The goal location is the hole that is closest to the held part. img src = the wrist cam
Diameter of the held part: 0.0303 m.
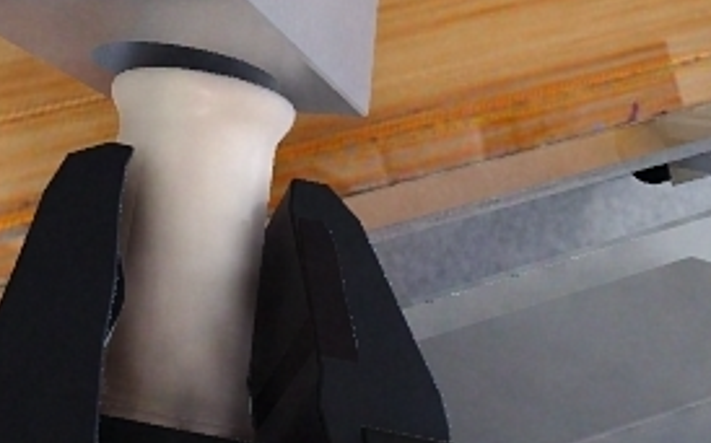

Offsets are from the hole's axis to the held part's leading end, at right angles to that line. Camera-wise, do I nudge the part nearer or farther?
nearer
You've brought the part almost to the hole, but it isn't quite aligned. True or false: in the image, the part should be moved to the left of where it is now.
True
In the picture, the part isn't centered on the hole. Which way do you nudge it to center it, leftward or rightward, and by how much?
Leftward, 3.7 mm
